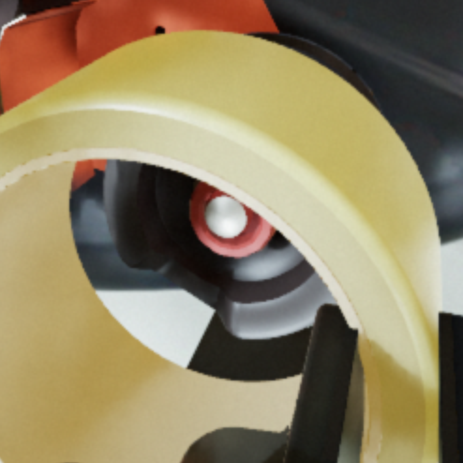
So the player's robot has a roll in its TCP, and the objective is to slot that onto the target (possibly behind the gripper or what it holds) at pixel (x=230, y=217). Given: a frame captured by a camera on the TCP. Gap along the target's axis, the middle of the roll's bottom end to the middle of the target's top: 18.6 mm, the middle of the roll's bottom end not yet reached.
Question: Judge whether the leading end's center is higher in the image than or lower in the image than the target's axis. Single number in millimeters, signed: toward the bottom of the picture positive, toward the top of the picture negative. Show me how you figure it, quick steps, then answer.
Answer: Leading end at [217, 234], target at [230, 217]
Gap along the axis ≈ 18.6 mm
Pushed straight on, it lands at [235, 205]
Its miss has a component of 12.2 px toward the top of the picture
Scale that way ≈ 3.71 px/mm
Offset = 12.2 / 3.71 = 3.3 mm
So: -3.3
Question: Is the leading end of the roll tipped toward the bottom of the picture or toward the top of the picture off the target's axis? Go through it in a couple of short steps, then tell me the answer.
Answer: Leading end at [217, 234]
30 mm back along its center line: [173, 309]
If it were straight, that would be at [178, 297]
The difference has a component of 12.4 px toward the bottom of the picture
At about 4.88 px/mm, that's 12.4 / 4.88 = 2.5 mm
Its rear end leans asin(2.5 / 30) = 5° that way, so its leading end points toward the top of the picture
So: up
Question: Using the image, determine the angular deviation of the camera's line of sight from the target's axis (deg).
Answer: 26 degrees
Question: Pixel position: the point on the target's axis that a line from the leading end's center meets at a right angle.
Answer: [212, 247]
